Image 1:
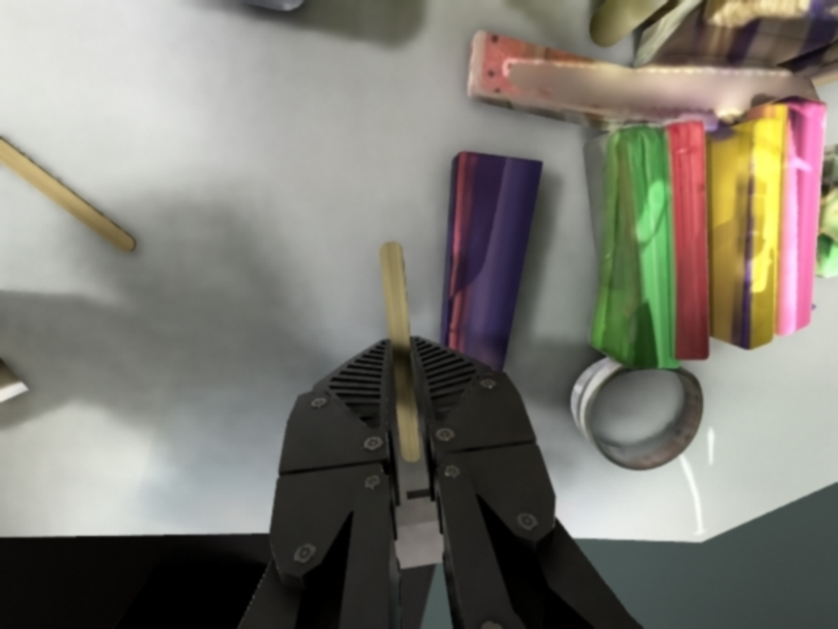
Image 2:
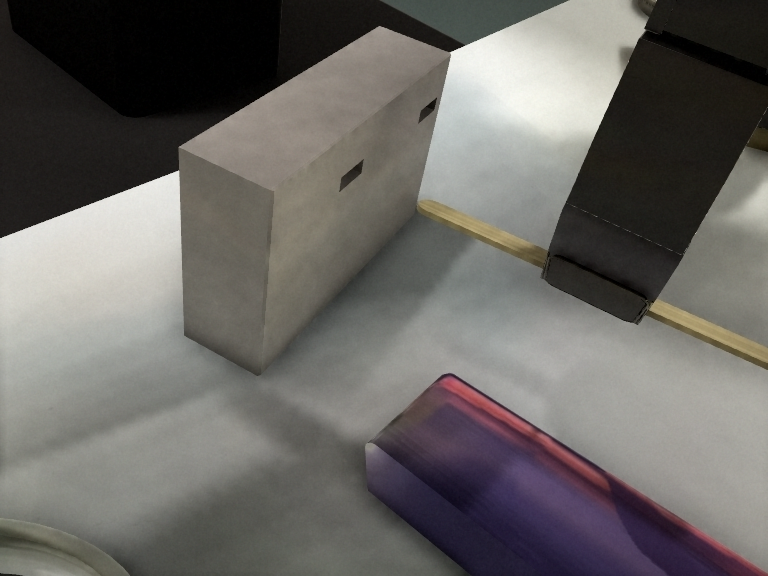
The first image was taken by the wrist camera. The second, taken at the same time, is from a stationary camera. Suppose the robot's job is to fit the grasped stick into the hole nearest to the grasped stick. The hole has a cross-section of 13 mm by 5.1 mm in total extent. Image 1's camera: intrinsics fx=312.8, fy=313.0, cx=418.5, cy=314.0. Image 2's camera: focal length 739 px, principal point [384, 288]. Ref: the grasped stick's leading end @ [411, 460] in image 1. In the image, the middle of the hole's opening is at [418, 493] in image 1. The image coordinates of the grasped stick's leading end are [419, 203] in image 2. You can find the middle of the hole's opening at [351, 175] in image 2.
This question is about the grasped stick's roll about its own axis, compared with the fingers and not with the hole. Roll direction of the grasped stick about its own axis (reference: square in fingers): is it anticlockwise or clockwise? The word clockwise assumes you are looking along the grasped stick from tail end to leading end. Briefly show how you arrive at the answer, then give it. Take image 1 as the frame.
Across its leading end, its midline runs from [404, 460] to [418, 461]
Square in the fingers, that would run from [404, 461] to [418, 459]
So it's rolled about 14° clockwise
So: clockwise

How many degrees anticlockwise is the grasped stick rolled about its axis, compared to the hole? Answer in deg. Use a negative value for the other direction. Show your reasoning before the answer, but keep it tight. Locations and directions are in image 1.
Across its leading end, its midline runs from [404, 460] to [418, 461]
Matched to the hole, that would run from [404, 461] to [418, 459]
So it's rolled about 14° clockwise
So: -14

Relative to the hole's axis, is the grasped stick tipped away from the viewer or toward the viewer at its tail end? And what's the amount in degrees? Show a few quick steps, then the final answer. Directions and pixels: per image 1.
If it were straight, the grasped stick would be seen about 48° from end-on
It's seen about 47° from end-on
Its tail end leans 48 - 47 = 1° toward the viewer, so its leading end points away from the viewer
So: 1° toward

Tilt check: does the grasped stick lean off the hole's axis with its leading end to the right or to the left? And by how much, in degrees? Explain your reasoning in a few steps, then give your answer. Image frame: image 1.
Leading end at [411, 460]
50 mm back along its center line: [403, 373]
If it were straight, that would be at [401, 373]
The difference has a component of 1.7 px to the right
At about 2.16 px/mm, that's 1.7 / 2.16 = 0.8 mm
Its tail end leans asin(0.8 / 50) = 1° that way, so its leading end points to the left
So: 1° left

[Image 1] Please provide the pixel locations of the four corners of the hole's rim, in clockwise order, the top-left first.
[406, 491], [430, 488], [431, 496], [406, 499]

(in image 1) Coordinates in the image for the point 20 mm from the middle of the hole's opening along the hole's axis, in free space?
[415, 463]

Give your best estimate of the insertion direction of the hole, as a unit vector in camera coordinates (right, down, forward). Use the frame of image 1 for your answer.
[0.09, 0.95, 0.30]

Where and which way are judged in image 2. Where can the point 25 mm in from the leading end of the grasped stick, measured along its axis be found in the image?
[498, 238]

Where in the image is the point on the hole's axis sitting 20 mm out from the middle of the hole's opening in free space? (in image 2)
[411, 202]

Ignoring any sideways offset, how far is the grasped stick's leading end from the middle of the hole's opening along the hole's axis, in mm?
21.7 mm

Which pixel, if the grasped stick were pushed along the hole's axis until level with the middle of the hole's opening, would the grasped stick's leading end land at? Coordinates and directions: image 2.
[354, 174]

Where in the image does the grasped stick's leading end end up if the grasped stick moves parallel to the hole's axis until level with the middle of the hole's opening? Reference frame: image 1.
[415, 493]

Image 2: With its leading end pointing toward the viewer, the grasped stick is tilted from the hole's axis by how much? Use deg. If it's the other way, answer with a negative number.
-1
